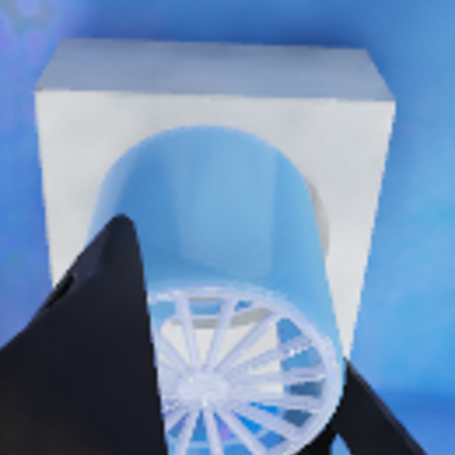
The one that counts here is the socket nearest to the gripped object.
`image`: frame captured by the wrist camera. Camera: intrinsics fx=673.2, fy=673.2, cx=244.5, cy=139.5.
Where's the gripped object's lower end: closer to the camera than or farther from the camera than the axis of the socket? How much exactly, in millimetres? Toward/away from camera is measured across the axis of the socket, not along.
8.5 mm closer
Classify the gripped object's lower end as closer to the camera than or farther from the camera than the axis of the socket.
Closer
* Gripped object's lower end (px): (204, 221)
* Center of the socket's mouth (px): (215, 243)
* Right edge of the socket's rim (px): (329, 241)
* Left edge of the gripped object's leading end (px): (94, 222)
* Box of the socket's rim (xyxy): [98, 141, 329, 329]
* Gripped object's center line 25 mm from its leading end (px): (203, 286)
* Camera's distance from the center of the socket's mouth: 18.1 cm
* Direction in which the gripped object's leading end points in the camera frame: [-0.04, -0.48, 0.88]
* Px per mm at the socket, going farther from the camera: 3.0
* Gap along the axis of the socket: 1.9 mm
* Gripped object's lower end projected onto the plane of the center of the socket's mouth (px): (204, 216)
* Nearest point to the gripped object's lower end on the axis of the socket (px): (215, 247)
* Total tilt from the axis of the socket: 1°
